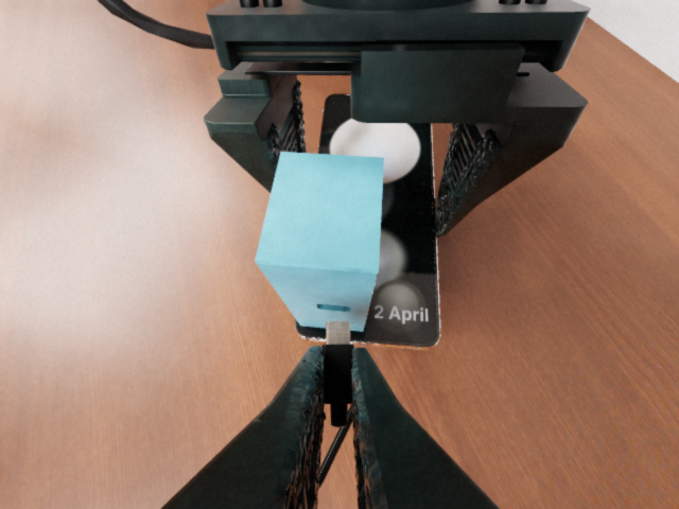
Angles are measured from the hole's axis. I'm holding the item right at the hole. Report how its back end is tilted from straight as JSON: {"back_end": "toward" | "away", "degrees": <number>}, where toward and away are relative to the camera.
{"back_end": "away", "degrees": 6.7}
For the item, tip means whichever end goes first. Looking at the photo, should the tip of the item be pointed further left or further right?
It should be pointed further right.
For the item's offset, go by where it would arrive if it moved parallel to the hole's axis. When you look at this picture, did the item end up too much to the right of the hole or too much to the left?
right
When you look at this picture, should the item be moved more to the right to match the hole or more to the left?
left
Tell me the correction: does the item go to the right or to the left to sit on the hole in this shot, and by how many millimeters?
To the left, 1.9 millimeters
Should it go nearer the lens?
No
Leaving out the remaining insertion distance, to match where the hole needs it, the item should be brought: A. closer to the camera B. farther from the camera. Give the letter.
B
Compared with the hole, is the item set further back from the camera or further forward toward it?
Further forward
